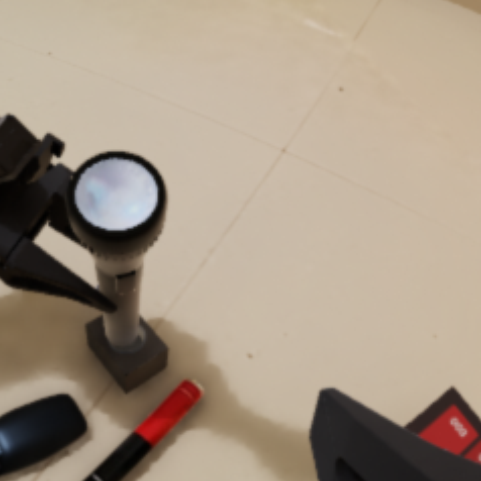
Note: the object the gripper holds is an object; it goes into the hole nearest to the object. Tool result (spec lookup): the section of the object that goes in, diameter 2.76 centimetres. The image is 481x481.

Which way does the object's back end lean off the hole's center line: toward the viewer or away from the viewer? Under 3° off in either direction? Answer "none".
Toward
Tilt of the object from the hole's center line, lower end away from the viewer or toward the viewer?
Away
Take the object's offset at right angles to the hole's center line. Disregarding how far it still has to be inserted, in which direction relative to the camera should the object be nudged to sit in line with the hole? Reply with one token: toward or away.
toward
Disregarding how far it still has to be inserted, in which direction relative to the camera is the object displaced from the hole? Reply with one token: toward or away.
away
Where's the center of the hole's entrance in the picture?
(126, 336)
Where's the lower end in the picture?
(121, 331)
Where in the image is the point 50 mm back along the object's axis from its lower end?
(121, 314)
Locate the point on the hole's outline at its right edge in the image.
(143, 336)
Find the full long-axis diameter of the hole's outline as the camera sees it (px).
35 px
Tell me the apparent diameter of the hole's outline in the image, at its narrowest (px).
30 px
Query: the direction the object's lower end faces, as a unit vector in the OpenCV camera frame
[0.00, 0.46, 0.89]
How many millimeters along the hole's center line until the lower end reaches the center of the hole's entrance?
Unclear at this size: probably 0 to 44 mm. A closer look would help.
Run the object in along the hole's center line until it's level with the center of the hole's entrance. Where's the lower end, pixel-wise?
(121, 333)
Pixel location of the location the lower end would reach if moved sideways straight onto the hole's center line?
(126, 334)
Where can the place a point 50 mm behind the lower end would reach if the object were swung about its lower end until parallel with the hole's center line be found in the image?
(121, 299)
